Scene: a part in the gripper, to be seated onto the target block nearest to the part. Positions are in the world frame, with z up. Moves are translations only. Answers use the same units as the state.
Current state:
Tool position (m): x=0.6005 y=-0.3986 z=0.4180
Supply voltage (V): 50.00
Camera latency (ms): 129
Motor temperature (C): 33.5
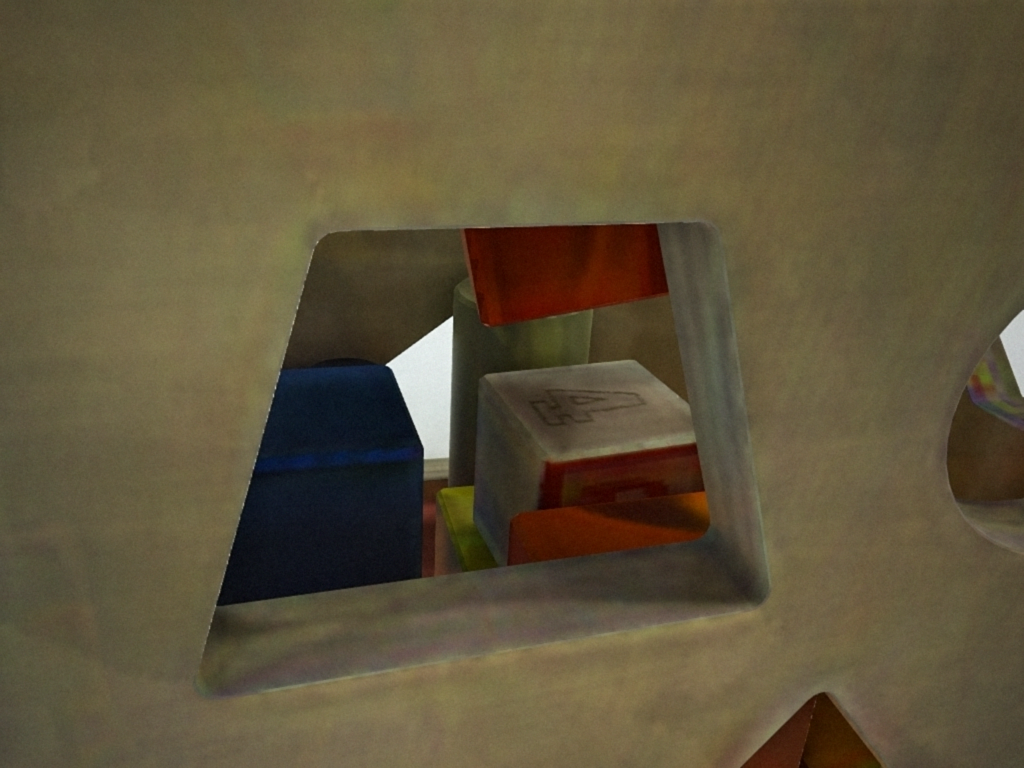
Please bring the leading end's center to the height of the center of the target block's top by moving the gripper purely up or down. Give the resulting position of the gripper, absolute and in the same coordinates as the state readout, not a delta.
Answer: x=0.6005 y=-0.3986 z=0.3983
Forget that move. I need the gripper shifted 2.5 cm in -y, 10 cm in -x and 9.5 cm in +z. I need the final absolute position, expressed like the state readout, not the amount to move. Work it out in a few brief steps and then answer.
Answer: Now at x=0.6005 y=-0.3986 z=0.4180
Move by x=-0.1000 y=-0.0250 z=0.0950
x: 0.6005 - 0.1000 = 0.5005
y: -0.3986 - 0.0250 = -0.4236
z: 0.4180 + 0.0950 = 0.5130
Final answer: x=0.5005 y=-0.4236 z=0.5130
